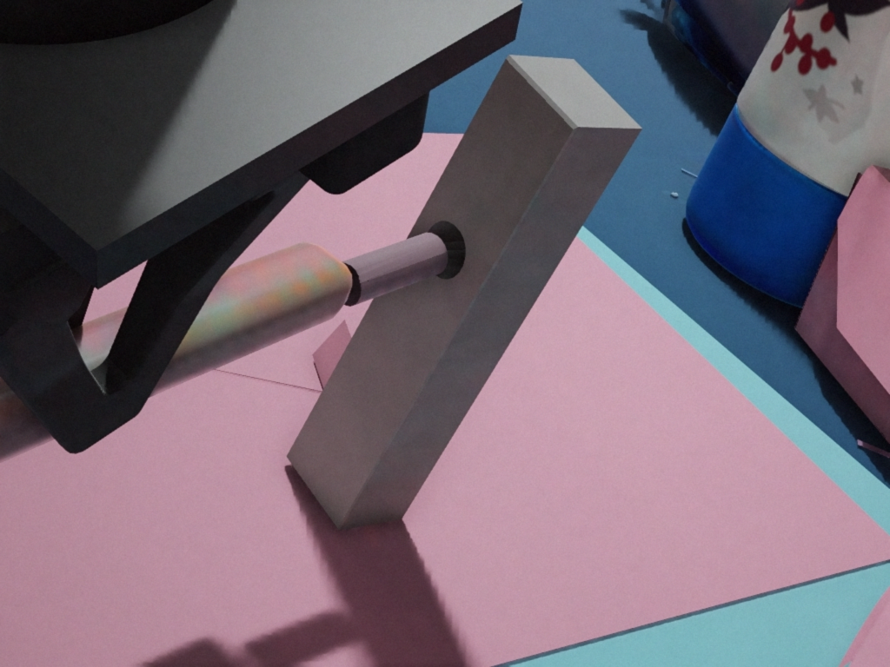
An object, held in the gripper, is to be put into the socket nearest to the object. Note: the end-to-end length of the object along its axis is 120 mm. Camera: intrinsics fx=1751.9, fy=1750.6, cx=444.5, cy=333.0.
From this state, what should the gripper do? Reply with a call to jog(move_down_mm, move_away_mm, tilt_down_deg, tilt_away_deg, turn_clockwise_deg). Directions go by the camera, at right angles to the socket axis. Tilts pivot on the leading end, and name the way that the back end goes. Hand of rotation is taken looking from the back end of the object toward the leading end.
jog(-0.6, 0.3, -13, 6, 0)
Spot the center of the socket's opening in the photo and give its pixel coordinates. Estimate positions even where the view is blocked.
(444, 250)
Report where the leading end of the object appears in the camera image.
(431, 253)
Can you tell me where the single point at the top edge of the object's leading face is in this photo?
(427, 232)
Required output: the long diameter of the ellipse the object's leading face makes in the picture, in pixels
43 px
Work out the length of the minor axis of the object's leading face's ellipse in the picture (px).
32 px
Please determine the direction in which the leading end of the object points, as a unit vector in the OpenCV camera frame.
[0.61, -0.28, 0.74]
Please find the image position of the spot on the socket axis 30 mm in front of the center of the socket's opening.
(332, 254)
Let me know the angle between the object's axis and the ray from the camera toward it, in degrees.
42°
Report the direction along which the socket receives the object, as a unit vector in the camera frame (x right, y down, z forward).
[0.72, -0.06, 0.70]
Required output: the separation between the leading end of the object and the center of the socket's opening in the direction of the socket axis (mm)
4.0 mm
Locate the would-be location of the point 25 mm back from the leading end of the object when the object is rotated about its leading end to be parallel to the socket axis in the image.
(337, 257)
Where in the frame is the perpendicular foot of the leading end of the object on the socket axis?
(430, 250)
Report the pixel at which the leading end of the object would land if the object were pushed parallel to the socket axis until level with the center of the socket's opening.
(445, 252)
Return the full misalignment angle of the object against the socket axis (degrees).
14°
